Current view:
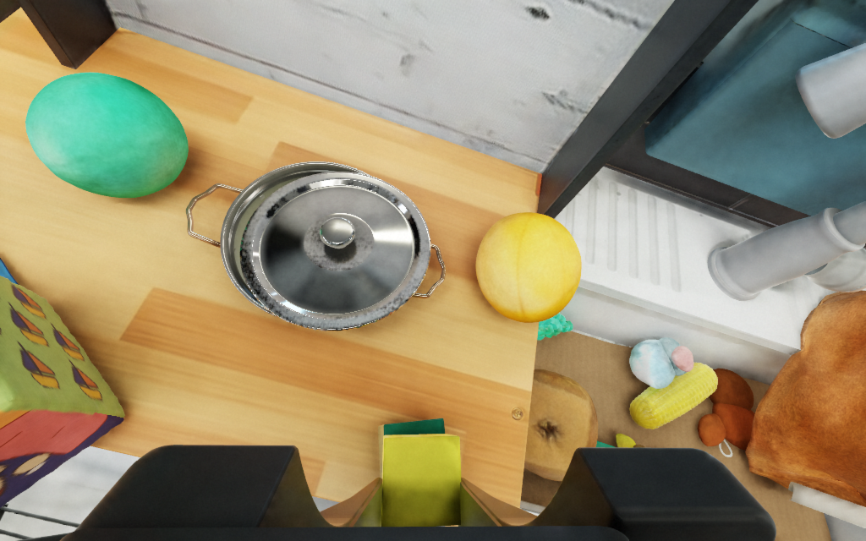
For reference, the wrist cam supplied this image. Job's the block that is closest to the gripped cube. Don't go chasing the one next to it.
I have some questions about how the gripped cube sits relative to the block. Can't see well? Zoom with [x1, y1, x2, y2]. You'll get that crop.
[330, 321, 550, 541]
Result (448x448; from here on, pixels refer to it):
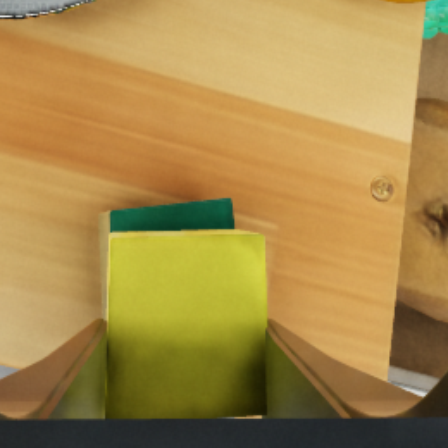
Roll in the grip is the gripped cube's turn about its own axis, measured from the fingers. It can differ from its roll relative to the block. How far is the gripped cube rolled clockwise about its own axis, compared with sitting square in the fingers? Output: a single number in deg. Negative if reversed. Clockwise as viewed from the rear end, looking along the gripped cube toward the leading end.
-1
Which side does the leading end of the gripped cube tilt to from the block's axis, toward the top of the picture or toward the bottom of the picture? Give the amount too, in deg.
Up, 2°
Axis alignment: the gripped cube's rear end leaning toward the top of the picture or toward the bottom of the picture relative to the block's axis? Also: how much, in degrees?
Down, 2°
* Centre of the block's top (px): (177, 273)
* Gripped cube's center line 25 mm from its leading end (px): (187, 322)
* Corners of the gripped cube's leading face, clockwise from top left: (108, 232), (239, 229), (243, 380), (104, 388)
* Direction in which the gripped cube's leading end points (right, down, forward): [-0.14, 0.38, 0.92]
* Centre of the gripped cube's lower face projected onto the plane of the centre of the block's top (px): (173, 304)
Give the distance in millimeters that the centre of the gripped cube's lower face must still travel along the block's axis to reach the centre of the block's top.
Unclear from nearly end-on: about 0 to 7 mm. A side view would settle it.
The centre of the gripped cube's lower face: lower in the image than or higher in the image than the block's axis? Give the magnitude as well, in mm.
Lower, 6.1 mm
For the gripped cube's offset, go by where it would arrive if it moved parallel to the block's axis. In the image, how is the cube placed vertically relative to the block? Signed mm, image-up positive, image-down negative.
-6.1 mm
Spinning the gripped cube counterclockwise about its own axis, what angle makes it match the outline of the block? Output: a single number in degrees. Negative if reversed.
4
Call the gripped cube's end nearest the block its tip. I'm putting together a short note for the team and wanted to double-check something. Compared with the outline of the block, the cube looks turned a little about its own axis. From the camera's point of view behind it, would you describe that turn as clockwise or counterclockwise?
Clockwise
